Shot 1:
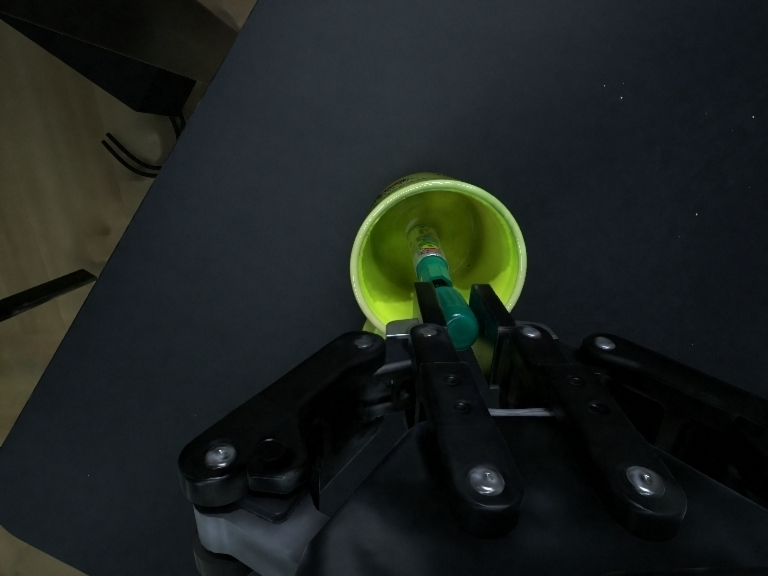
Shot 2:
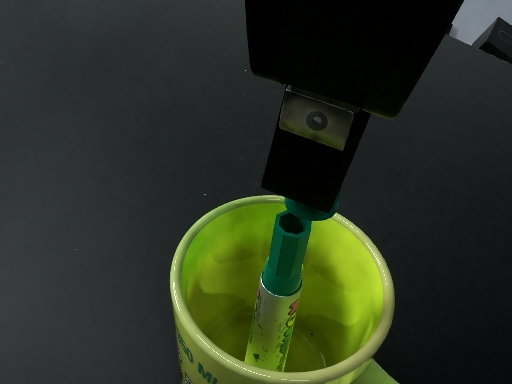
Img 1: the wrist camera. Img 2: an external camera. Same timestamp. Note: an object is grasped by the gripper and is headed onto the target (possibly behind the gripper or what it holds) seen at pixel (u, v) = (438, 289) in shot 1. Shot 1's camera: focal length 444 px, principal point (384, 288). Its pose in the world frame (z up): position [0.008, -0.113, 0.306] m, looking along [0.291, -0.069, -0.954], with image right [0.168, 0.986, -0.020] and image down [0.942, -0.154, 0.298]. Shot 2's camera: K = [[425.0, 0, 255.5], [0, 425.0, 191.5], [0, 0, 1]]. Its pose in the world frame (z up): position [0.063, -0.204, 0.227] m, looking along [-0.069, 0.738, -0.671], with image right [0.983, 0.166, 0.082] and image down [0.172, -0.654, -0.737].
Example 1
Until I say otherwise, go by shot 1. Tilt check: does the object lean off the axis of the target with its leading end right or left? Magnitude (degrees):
Left, 4 degrees

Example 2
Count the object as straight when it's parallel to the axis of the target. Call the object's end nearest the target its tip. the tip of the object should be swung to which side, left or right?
right

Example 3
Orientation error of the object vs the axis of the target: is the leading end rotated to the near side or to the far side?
Far side

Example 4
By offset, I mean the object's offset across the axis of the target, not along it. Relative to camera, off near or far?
Far
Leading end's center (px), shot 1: (443, 307)
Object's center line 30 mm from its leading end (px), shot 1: (457, 330)
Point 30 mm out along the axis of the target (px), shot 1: (446, 314)
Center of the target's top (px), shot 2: (293, 223)
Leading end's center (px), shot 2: (311, 203)
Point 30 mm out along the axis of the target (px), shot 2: (307, 151)
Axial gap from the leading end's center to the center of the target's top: 9.6 mm
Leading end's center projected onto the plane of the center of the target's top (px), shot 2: (306, 224)
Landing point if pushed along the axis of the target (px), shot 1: (441, 299)

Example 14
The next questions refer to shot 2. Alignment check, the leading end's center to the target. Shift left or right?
Left

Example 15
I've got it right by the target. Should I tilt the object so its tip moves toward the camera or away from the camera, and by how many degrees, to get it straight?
Tip away from the camera, 3°

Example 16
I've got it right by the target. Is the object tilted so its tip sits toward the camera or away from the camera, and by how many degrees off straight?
Tip toward the camera, 3°
